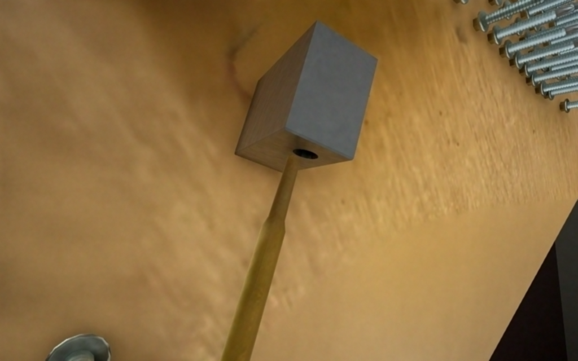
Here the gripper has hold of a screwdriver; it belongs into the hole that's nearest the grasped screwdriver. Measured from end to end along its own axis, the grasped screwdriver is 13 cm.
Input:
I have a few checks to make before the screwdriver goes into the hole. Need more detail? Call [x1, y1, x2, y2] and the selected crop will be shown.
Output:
[210, 100, 360, 250]
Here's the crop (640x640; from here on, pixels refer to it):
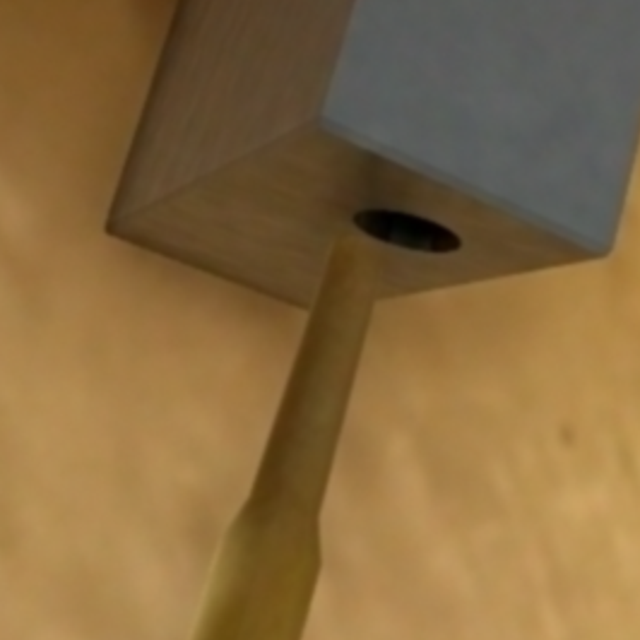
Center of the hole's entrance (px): (406, 231)
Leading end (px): (359, 247)
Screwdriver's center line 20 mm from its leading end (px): (268, 558)
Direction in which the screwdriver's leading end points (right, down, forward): [0.27, -0.92, 0.27]
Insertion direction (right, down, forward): [0.27, -0.94, 0.19]
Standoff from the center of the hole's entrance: 2 mm
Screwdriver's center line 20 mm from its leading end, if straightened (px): (270, 561)
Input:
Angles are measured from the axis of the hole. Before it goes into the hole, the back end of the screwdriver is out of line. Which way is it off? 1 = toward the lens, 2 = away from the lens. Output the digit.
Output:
1
